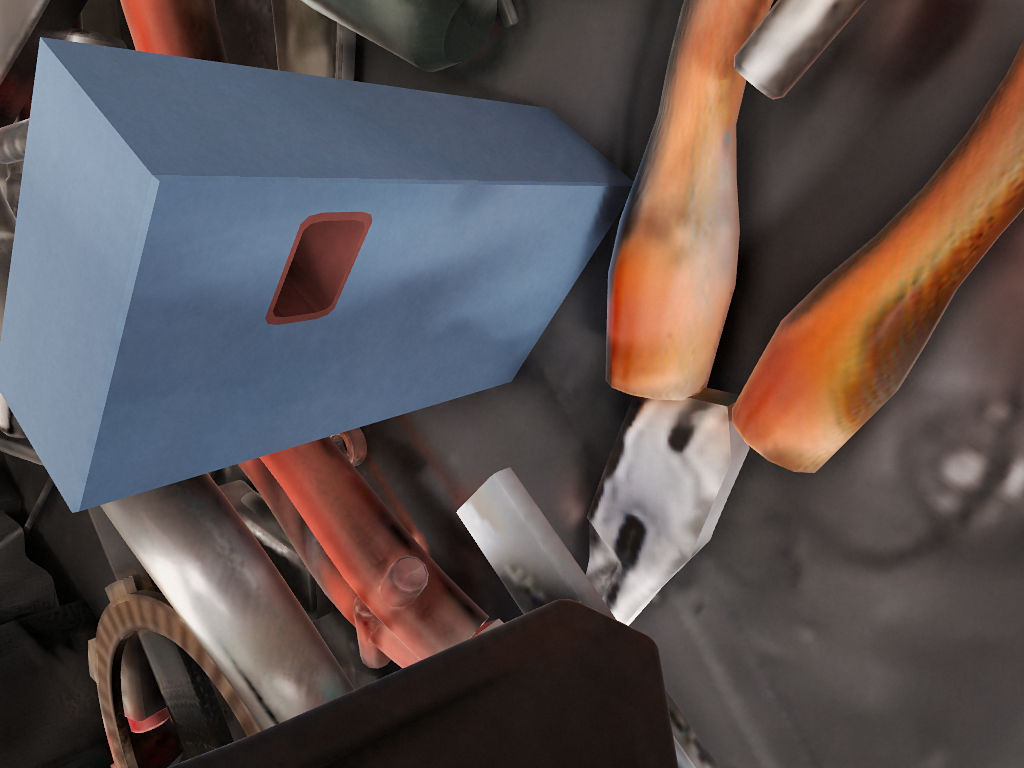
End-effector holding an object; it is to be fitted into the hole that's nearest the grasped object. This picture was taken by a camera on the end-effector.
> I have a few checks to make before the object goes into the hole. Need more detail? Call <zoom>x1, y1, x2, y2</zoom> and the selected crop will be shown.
<zoom>150, 60, 780, 690</zoom>
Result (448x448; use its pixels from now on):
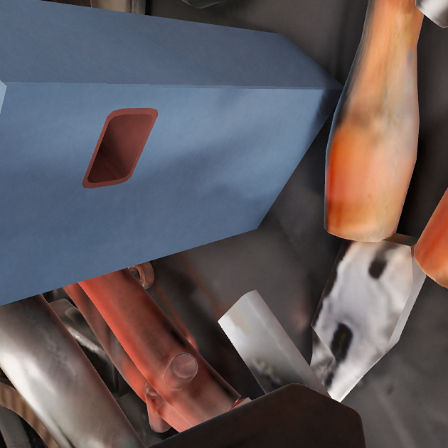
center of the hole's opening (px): [120, 149]
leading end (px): [236, 305]
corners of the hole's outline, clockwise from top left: [111, 115], [155, 113], [127, 178], [85, 184]
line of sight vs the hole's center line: 54°
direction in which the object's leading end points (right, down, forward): [-0.57, -0.77, 0.29]
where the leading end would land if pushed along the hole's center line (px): [126, 177]
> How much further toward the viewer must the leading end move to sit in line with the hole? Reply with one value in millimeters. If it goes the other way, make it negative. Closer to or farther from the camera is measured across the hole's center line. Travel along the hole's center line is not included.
8.0
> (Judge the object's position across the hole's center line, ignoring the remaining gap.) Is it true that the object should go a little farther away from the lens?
No
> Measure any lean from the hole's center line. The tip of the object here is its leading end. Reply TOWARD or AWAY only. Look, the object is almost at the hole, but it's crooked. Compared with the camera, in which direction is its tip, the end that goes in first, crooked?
TOWARD
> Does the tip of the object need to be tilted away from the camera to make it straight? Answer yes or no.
yes
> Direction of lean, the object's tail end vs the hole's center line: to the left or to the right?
left
